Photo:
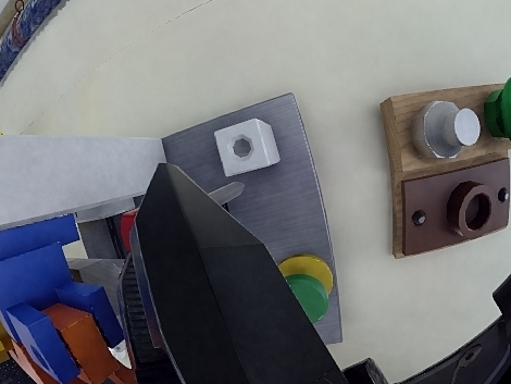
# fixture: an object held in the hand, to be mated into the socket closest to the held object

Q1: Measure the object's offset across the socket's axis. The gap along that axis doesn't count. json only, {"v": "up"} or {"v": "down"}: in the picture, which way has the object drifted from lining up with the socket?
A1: {"v": "down"}

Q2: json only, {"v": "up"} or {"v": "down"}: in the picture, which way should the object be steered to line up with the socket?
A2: {"v": "up"}

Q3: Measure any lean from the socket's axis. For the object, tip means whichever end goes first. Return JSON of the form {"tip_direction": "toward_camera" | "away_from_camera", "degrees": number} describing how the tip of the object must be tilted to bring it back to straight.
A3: {"tip_direction": "away_from_camera", "degrees": 14}

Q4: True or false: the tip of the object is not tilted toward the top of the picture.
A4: False
